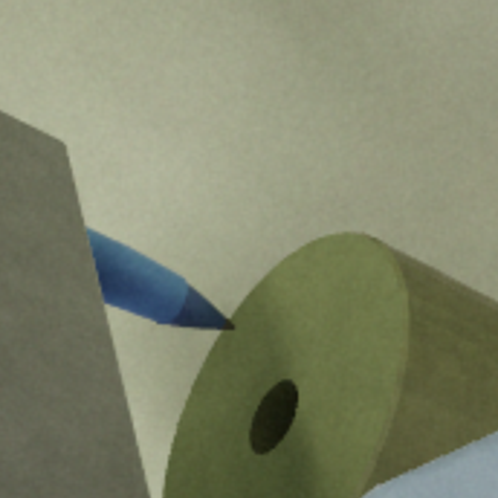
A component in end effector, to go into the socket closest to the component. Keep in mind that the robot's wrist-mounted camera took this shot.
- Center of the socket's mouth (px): [273, 416]
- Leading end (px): [234, 328]
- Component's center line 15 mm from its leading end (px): [126, 280]
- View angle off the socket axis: 62 deg
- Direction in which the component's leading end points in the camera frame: [0.79, 0.32, 0.53]
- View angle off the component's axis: 59 deg
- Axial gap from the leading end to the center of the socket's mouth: 6.8 mm
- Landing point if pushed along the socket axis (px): [282, 351]
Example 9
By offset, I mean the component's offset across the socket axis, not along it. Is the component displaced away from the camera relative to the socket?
Yes
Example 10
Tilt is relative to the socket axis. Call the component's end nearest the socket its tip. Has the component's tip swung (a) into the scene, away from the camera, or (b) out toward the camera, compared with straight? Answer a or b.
a
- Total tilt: 6 deg
